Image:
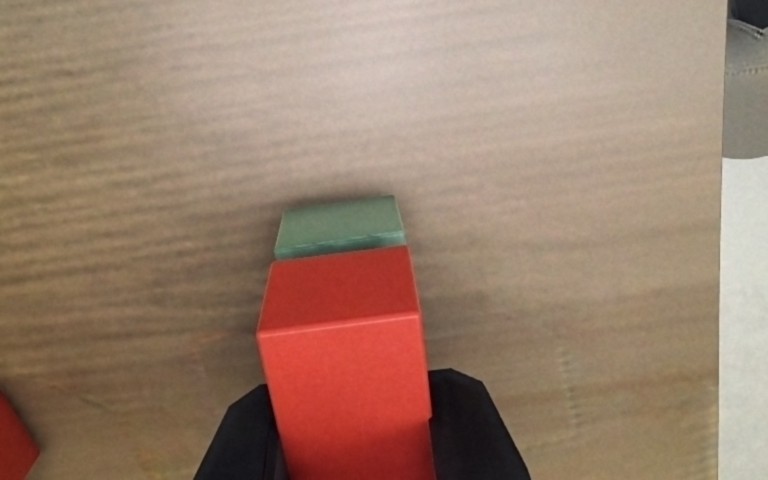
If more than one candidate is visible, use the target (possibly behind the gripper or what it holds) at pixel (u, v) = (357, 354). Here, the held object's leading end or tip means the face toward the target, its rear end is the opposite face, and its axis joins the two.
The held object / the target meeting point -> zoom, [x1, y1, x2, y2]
[120, 80, 520, 480]
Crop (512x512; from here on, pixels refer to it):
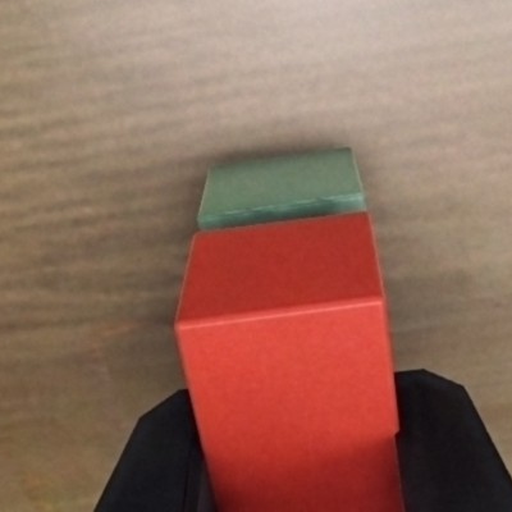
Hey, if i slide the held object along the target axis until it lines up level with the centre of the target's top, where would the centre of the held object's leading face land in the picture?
[303, 351]
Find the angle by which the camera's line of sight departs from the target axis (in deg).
29°
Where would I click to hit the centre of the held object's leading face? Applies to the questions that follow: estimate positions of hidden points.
[304, 366]
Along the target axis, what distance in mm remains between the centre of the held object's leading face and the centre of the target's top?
6 mm
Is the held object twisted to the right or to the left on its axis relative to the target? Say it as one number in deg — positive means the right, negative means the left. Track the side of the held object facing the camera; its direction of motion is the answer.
0
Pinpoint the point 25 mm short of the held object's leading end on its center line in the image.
[306, 457]
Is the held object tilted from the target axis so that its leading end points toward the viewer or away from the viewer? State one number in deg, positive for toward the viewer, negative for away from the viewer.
5
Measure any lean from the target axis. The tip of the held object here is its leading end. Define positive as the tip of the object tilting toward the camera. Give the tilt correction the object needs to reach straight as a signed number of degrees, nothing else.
-5
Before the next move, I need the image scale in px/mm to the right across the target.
5.3
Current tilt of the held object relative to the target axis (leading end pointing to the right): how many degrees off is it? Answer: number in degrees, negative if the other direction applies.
1
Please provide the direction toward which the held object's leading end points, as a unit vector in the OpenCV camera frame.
[-0.05, -0.42, 0.91]
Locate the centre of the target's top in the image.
[304, 351]
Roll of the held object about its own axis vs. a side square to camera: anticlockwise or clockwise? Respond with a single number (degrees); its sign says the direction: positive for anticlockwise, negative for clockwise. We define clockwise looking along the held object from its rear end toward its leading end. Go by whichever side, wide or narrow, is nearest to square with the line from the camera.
7
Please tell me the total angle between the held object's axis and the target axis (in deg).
5°
